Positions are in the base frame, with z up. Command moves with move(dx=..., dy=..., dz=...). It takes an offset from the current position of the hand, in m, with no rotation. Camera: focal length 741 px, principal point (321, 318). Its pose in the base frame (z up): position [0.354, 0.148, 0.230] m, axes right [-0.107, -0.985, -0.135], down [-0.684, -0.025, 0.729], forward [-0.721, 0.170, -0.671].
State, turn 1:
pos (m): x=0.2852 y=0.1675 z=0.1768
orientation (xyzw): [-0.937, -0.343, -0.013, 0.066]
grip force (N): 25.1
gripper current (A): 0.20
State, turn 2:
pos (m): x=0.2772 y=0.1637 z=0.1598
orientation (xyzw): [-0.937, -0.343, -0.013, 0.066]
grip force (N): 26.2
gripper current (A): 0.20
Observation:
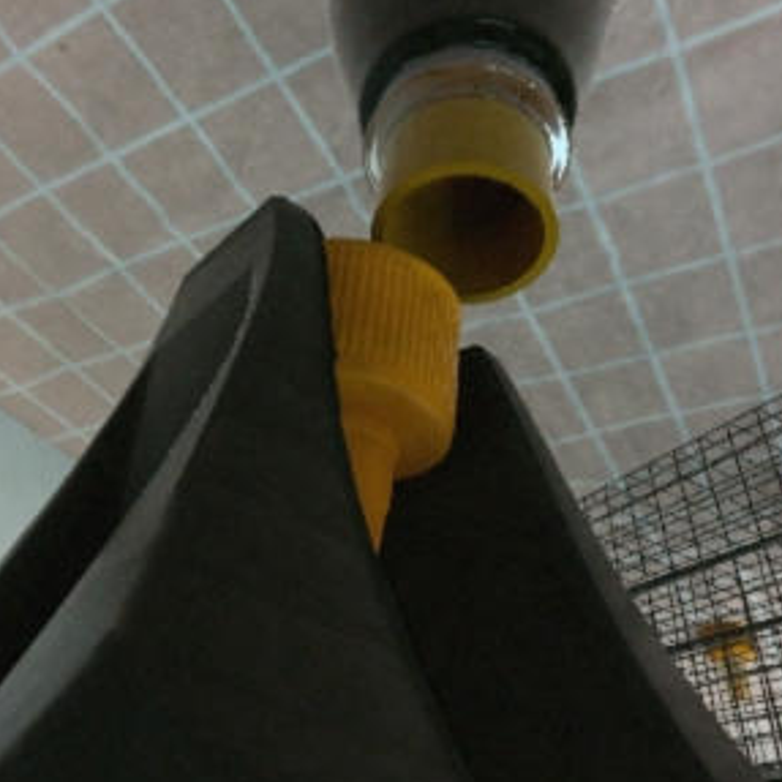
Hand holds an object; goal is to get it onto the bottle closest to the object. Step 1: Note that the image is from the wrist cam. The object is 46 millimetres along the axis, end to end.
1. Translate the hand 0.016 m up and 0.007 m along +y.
move(dx=0.0000, dy=0.0070, dz=0.0160)

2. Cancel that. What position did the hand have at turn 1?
x=0.2852 y=0.1675 z=0.1768

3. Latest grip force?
26.2 N

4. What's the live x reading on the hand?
0.2772 m

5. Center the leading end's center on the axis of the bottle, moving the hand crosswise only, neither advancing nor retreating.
move(dx=0.0080, dy=-0.0154, dz=0.0000)
